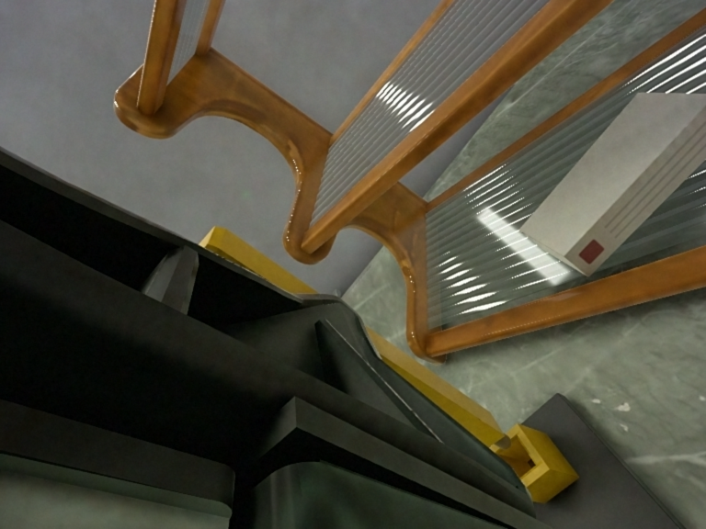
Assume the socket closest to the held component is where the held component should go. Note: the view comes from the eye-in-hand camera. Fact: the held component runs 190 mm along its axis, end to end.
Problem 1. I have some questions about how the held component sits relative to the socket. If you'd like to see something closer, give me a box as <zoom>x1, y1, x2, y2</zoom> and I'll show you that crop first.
<zoom>430, 370, 580, 520</zoom>
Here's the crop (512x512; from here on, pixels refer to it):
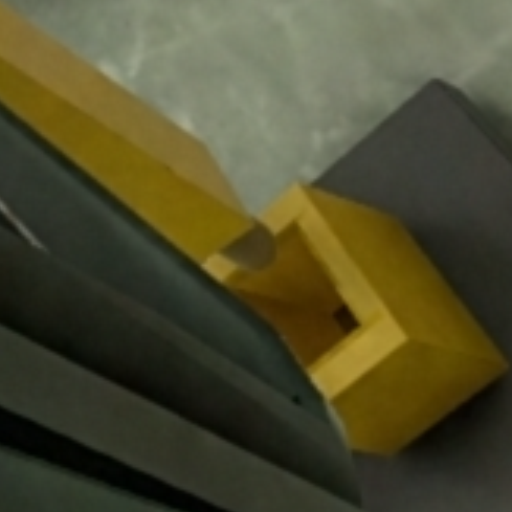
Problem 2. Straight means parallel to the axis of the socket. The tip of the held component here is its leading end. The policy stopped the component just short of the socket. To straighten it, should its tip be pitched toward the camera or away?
Its tip should be pitched toward the camera.
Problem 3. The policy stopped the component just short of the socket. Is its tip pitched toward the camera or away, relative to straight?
Its tip is pitched away from the camera.
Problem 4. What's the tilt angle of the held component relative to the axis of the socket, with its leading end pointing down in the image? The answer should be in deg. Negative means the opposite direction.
7.8
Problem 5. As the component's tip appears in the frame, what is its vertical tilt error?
Tip tilted down
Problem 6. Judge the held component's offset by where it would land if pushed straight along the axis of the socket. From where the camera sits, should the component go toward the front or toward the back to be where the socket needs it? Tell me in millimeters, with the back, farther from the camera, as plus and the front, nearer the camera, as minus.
-4.0 mm
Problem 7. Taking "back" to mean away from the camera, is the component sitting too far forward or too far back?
too far back
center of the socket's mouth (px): (290,304)
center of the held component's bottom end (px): (260,250)
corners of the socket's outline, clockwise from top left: (223,284), (294,223), (365,326), (285,389)
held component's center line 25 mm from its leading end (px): (184,202)
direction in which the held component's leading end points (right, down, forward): [0.69, 0.55, 0.47]
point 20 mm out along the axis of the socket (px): (213,283)
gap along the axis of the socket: 2.7 mm
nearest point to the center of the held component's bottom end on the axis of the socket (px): (280,301)
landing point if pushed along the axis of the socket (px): (269,253)
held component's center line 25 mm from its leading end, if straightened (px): (163,221)
